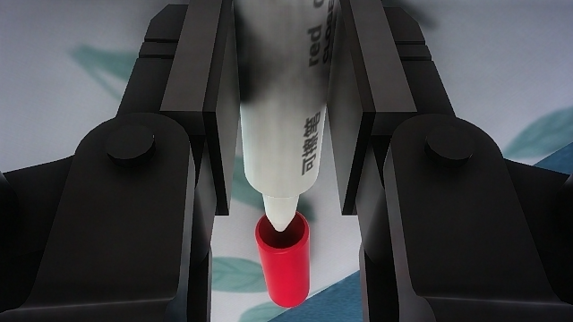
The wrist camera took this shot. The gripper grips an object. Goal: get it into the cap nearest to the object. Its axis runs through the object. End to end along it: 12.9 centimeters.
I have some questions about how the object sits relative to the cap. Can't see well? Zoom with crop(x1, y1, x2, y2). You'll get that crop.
crop(220, 160, 340, 280)
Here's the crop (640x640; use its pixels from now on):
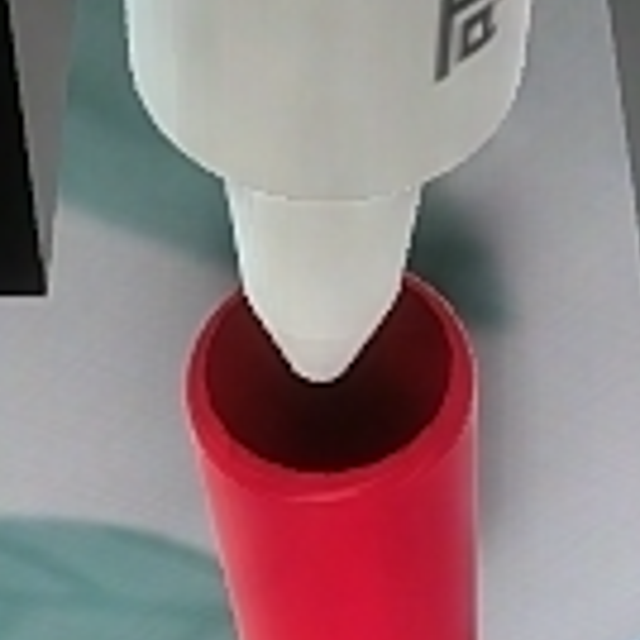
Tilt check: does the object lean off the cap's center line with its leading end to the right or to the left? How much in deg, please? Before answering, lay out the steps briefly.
Leading end at (319, 358)
20 mm back along its center line: (325, 128)
If it were straight, that would be at (291, 119)
The difference has a component of 32.9 px to the right
At about 21.42 px/mm, that's 32.9 / 21.42 = 1.5 mm
Its back end leans asin(1.5 / 20) = 4° that way, so its leading end points to the left
Answer: 4° left
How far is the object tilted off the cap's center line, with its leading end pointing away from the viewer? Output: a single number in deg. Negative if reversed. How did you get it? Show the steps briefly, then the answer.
Leading end at (319, 358)
20 mm back along its center line: (325, 128)
If it were straight, that would be at (291, 119)
The difference has a component of 12.3 px toward the viewer
At about 16.54 px/mm, that's 12.3 / 16.54 = 0.7 mm
Its back end leans asin(0.7 / 20) = 2° that way, so its leading end points away from the viewer
Answer: 2
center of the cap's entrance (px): (328, 364)
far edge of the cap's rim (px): (316, 264)
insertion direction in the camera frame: [0.06, 0.67, 0.74]
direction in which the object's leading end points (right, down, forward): [-0.02, 0.65, 0.76]
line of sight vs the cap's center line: 34°
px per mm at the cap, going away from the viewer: 15.8
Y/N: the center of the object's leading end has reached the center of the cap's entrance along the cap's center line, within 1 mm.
yes
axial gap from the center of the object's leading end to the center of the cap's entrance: 0.7 mm
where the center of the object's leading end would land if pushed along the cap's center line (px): (320, 366)
